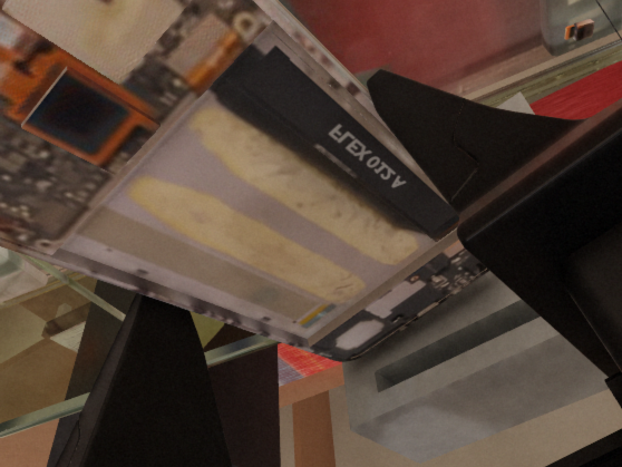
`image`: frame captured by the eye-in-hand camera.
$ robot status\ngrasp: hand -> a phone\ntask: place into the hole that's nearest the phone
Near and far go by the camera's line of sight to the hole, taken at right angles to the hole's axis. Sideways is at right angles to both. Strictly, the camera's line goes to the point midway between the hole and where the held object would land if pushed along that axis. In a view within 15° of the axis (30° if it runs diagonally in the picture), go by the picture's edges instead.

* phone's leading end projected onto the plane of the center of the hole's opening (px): [438, 316]
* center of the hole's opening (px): [468, 337]
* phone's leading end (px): [425, 305]
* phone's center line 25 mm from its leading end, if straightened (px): [381, 266]
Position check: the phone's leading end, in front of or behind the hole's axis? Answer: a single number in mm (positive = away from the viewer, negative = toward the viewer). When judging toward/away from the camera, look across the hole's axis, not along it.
+14.5
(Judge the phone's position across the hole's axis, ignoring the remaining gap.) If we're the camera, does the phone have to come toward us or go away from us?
toward us
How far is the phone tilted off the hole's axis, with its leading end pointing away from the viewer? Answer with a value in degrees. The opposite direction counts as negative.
+6.2
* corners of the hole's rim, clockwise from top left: [374, 371], [572, 274], [584, 295], [378, 393]
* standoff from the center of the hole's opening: 8.3 mm
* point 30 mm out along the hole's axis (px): [418, 293]
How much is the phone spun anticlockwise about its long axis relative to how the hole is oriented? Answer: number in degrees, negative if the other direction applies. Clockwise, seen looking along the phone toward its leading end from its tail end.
+5.2
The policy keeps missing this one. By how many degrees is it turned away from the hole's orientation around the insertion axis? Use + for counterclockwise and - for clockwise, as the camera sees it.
5.2°
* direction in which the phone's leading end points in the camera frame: [0.61, 0.34, 0.72]
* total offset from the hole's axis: 14.5 mm
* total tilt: 9.1 degrees
